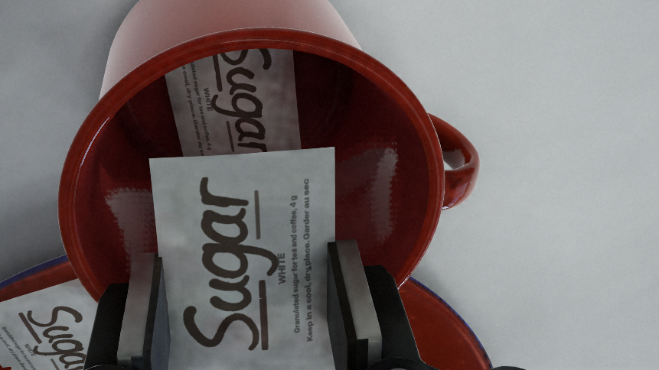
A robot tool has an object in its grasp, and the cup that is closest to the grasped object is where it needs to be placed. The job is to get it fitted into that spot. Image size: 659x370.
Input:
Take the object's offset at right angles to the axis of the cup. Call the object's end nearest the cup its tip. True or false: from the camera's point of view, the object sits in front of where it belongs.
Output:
False
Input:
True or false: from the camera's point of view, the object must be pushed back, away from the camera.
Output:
False
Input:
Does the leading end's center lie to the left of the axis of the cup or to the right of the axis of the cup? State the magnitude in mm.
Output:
Left, 4 mm
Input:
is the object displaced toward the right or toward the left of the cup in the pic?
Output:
toward the left
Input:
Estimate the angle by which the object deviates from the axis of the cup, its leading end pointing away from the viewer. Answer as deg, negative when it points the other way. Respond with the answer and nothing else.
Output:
+4
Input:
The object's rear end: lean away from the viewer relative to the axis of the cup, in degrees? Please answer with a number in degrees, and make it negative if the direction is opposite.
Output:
-4
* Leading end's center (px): [251, 263]
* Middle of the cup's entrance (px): [258, 216]
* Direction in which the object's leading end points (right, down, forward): [-0.16, -0.42, 0.89]
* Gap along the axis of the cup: 13 mm
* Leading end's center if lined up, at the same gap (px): [265, 248]
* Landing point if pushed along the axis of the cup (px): [245, 230]
